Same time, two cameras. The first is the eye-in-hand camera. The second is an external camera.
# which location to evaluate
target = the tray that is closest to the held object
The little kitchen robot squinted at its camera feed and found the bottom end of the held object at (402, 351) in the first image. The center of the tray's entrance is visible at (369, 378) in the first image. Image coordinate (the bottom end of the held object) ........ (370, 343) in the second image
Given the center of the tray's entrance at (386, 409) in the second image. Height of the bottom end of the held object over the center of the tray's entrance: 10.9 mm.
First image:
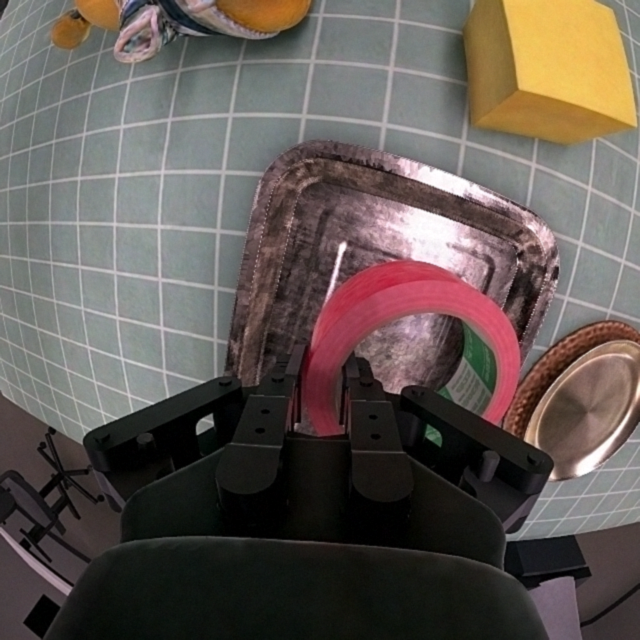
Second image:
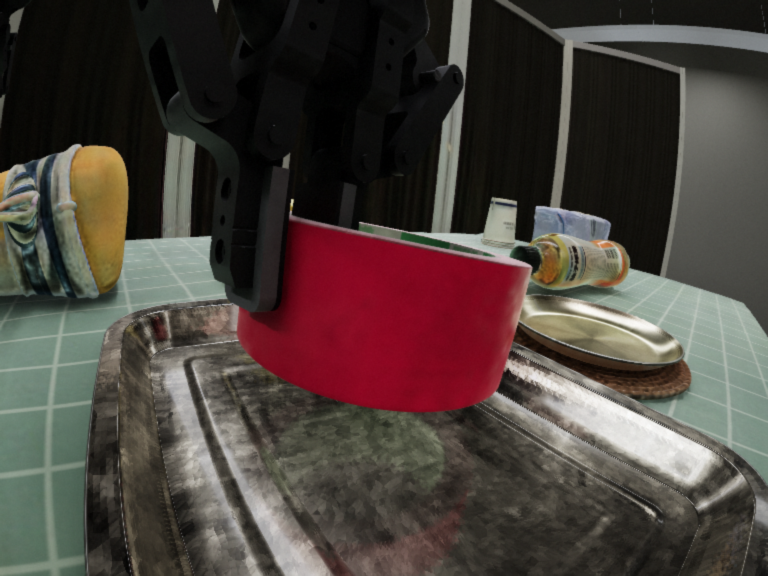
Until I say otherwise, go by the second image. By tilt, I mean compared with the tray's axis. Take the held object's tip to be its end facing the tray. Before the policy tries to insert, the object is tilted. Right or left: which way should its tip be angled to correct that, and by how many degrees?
Right, 5 degrees
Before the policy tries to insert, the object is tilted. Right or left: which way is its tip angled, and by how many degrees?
Left, 5 degrees
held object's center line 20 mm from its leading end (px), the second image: (380, 293)
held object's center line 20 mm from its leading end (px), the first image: (409, 368)
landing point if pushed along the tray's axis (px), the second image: (367, 368)
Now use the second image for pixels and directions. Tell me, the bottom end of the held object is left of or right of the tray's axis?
left
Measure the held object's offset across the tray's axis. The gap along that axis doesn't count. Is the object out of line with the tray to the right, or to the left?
left
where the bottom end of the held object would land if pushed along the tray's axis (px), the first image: (400, 343)
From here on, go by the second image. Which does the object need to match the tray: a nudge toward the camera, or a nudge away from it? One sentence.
It needs a nudge toward the camera.
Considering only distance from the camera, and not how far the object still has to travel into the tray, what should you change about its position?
Move it closer to the camera
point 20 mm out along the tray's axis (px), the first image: (368, 395)
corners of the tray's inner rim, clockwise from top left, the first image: (282, 150), (556, 240), (415, 513), (227, 463)
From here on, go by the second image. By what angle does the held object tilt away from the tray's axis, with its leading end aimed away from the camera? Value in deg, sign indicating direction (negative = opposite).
-4
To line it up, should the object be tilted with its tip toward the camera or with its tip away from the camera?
Tilt it 4° with its tip away from the camera.
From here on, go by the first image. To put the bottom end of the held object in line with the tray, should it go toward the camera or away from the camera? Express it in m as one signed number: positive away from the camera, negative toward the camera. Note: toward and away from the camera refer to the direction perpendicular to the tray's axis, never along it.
+0.0216
